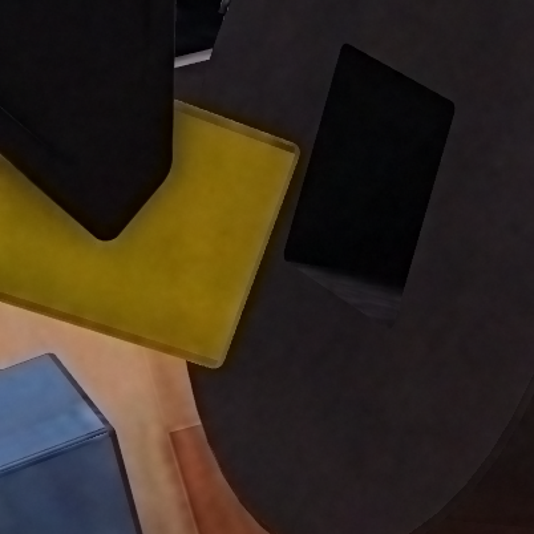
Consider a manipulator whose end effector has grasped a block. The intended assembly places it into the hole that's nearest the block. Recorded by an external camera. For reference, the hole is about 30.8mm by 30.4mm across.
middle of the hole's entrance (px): [366, 183]
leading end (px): [206, 235]
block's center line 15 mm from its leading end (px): [108, 202]
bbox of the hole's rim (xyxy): [281, 41, 457, 332]
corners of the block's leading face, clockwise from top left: [190, 104], [306, 147], [223, 372], [110, 319]
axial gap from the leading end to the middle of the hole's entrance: 24.7 mm
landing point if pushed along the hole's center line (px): [371, 260]

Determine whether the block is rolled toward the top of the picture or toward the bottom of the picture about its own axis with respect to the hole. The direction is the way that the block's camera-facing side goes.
up

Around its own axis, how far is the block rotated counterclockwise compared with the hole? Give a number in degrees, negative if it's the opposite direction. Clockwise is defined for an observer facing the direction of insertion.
6.1

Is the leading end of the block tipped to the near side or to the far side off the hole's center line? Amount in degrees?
2.8° to the far side

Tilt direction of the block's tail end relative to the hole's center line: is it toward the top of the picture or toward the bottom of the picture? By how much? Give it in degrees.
8.9° up

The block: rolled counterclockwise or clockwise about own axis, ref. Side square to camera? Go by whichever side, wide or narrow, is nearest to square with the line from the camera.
clockwise

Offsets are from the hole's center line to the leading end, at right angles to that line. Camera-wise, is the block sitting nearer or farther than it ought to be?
nearer
